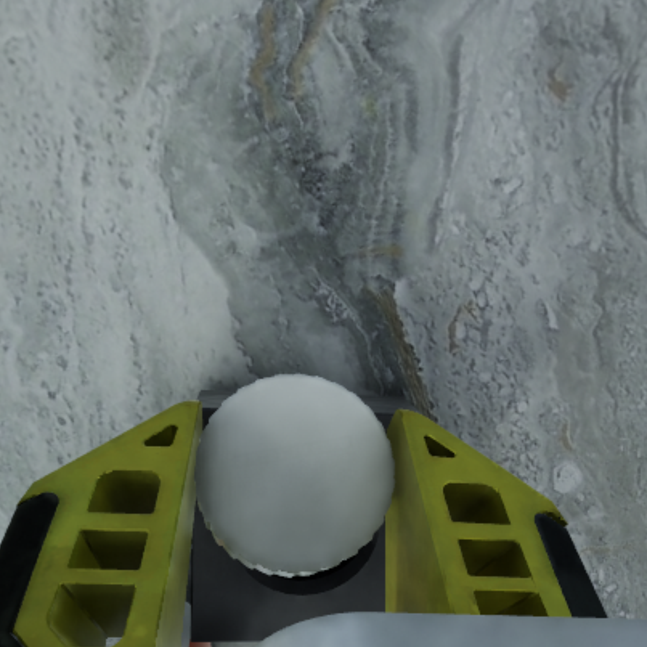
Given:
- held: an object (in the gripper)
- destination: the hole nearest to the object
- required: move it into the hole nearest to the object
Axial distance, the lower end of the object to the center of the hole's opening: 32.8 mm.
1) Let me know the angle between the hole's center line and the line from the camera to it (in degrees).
22°
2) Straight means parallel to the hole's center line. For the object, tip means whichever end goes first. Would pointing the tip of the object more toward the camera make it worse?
No
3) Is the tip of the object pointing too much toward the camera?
No
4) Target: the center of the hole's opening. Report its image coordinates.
x=305, y=525
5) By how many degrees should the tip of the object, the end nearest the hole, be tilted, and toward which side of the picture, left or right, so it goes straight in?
6° to the right
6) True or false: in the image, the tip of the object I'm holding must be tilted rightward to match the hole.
True
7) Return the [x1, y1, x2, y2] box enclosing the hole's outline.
[228, 452, 379, 595]
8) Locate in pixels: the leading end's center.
x=290, y=481
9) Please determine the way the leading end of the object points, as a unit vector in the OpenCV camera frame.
[-0.14, 0.26, 0.96]
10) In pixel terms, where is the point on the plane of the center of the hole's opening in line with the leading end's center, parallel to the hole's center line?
x=285, y=443
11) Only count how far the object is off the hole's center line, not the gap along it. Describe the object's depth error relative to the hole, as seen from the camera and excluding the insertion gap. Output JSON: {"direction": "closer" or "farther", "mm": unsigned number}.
{"direction": "closer", "mm": 24.3}
